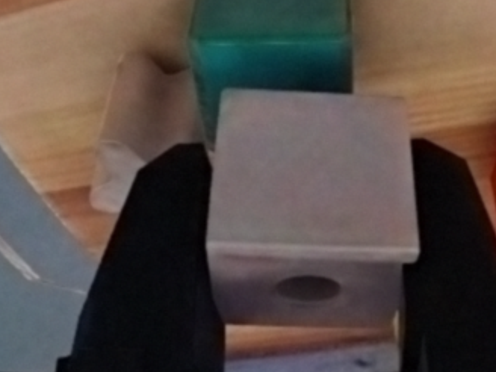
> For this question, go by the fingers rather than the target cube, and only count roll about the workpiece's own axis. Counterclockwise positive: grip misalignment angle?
-7°

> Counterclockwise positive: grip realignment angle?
+7°

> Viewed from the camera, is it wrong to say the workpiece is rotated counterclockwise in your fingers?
Yes

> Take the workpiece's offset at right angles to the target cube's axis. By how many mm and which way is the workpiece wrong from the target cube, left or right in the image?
7 mm right

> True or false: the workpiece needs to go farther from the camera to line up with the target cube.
False

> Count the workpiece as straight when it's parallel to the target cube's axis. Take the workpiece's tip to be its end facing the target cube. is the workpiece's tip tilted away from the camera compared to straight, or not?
no

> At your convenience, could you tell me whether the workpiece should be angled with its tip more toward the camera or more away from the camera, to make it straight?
Away

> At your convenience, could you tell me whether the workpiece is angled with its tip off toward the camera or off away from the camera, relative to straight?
Toward

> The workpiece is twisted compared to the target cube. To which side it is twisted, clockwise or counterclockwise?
Clockwise

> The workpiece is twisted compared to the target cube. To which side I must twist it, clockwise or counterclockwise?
Counterclockwise

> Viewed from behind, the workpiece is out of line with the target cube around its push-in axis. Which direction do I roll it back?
Counterclockwise
